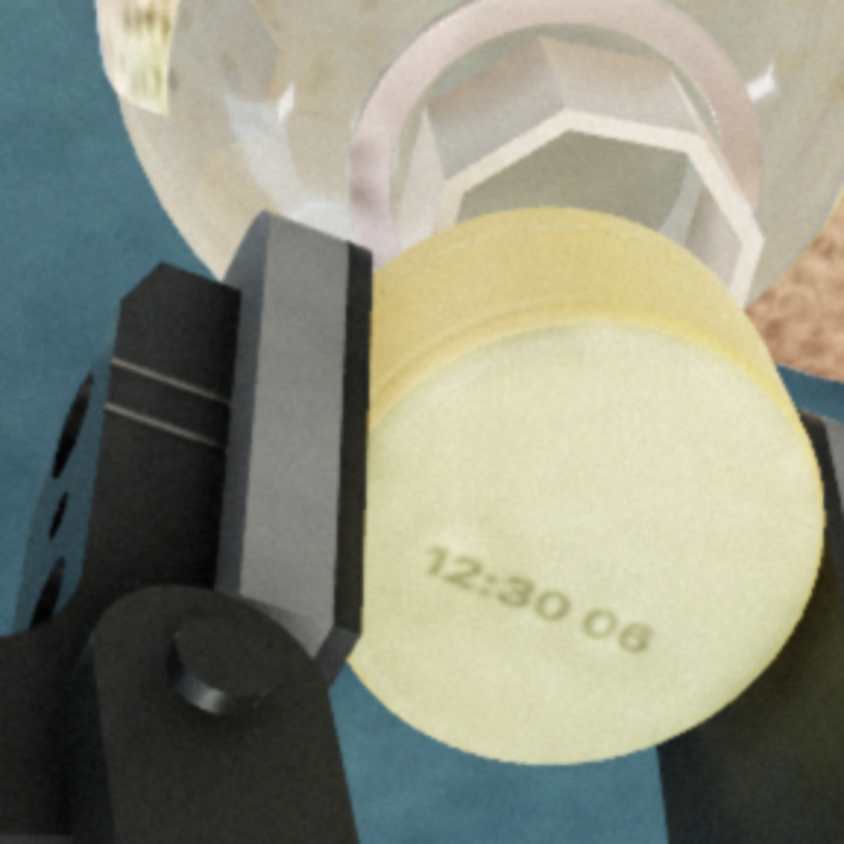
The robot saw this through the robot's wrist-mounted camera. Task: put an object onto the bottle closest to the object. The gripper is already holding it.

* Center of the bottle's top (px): (589, 274)
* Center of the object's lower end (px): (535, 428)
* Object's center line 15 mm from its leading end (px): (572, 539)
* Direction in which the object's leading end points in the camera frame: [-0.19, -0.47, 0.86]
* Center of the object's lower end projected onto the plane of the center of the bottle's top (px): (491, 275)
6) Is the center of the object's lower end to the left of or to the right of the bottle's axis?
Left
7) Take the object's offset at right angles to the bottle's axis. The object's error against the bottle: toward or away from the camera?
Toward
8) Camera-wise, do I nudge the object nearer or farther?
farther
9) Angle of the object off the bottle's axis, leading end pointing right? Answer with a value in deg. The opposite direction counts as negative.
-1
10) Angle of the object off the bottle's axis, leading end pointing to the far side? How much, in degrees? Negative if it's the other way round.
2
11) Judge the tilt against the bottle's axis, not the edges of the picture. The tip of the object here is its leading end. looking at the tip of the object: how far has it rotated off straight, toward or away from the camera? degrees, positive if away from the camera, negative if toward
+2°
